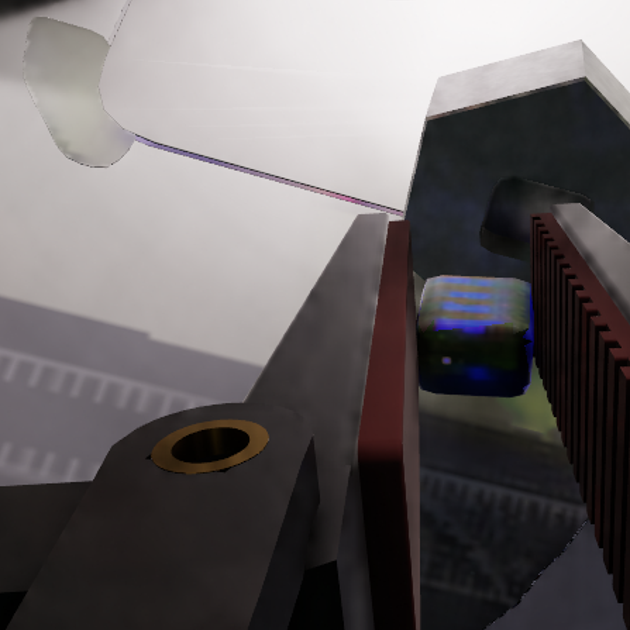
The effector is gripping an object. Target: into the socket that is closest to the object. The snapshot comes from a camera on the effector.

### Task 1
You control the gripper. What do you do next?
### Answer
Turn the object 14° clockwise, as seen from its tail end. Shift the object 9.0 mm to the right and 7.1 mm further from the camera. Then guide it straight in.

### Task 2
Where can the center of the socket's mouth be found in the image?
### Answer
(535, 224)

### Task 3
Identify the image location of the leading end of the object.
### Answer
(478, 309)

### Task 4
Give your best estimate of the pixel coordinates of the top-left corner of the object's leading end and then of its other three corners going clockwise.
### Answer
(423, 270), (535, 274), (531, 347), (425, 342)

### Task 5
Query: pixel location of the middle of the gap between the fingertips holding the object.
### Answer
(473, 291)

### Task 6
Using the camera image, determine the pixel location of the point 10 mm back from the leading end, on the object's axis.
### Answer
(474, 348)

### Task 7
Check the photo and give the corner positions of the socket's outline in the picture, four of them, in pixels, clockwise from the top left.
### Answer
(497, 171), (600, 199), (571, 273), (474, 248)

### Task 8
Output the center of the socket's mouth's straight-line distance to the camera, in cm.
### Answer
17.3 cm

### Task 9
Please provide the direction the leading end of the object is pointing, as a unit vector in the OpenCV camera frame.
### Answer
[0.08, -0.61, 0.79]

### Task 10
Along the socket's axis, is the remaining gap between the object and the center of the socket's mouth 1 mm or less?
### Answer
No

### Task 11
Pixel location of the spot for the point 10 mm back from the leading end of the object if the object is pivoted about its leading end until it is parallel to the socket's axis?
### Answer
(474, 347)

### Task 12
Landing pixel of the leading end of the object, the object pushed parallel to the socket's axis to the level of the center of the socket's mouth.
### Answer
(493, 189)
